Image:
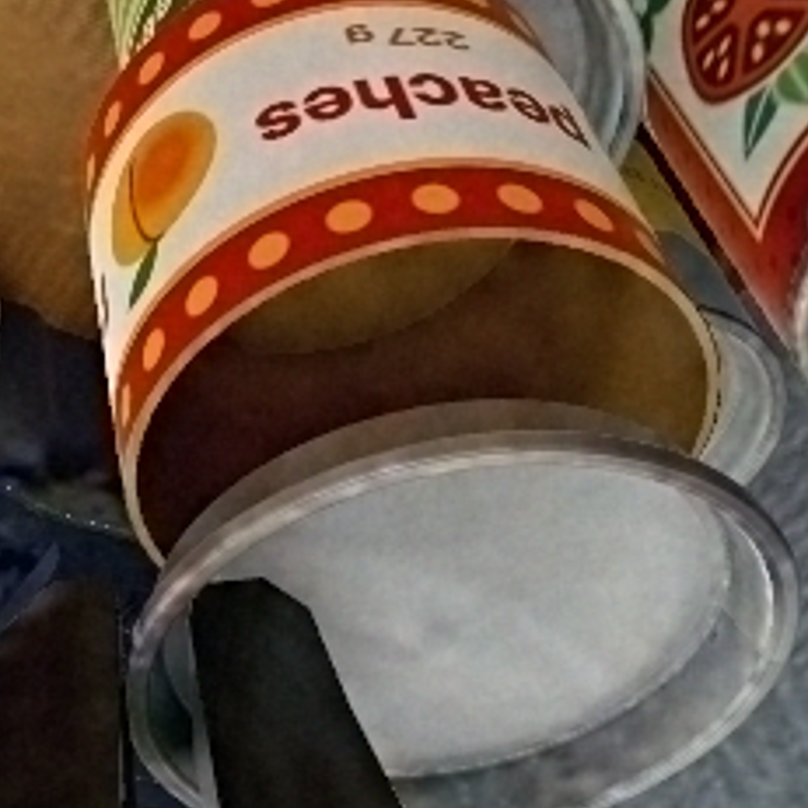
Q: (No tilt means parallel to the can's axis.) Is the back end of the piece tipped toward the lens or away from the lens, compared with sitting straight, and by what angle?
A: Toward the lens, 2°

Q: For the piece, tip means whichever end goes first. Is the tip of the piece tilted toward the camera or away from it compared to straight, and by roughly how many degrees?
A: Away from the camera, 2°

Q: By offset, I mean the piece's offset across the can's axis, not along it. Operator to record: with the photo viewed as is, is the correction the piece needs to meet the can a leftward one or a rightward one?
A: Rightward

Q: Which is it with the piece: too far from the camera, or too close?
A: Too far from the camera, 3.2 mm.

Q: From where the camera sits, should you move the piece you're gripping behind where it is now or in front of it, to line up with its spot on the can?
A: In front

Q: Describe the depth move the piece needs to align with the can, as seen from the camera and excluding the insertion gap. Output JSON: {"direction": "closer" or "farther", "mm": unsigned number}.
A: {"direction": "closer", "mm": 3.2}

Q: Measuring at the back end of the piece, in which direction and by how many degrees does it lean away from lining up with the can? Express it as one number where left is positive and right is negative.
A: +2°

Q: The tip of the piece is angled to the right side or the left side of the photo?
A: It is angled to the right side.

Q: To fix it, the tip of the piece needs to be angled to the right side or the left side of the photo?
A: It needs to be angled to the left side.
